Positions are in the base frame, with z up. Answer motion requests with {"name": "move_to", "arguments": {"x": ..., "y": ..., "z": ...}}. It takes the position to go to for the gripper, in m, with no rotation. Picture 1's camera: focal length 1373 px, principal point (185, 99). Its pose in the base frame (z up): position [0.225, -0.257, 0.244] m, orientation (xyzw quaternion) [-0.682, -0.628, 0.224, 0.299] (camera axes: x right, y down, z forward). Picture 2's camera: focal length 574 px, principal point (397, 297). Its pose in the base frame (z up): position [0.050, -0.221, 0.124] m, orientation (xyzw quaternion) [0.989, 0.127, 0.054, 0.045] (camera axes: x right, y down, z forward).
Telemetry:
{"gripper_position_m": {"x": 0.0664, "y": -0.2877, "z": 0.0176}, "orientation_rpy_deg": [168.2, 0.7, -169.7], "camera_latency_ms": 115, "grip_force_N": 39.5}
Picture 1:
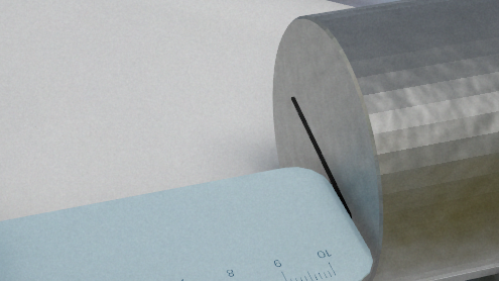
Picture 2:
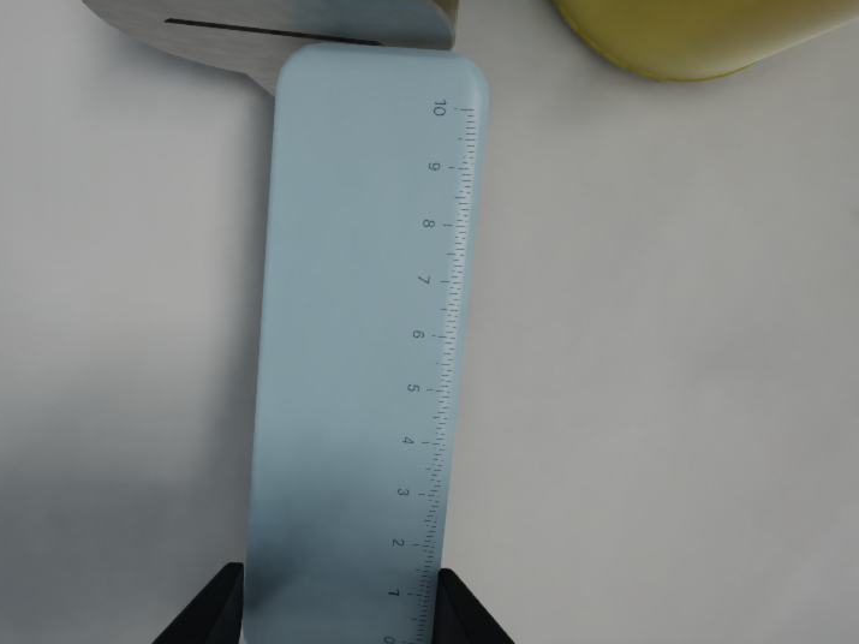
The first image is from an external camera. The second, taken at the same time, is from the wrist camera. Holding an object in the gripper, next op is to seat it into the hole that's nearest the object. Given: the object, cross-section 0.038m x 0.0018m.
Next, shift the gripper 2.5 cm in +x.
{"name": "move_to", "arguments": {"x": 0.0914, "y": -0.2877, "z": 0.0176}}
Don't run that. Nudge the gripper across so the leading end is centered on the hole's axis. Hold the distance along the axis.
{"name": "move_to", "arguments": {"x": 0.0476, "y": -0.2912, "z": 0.0146}}
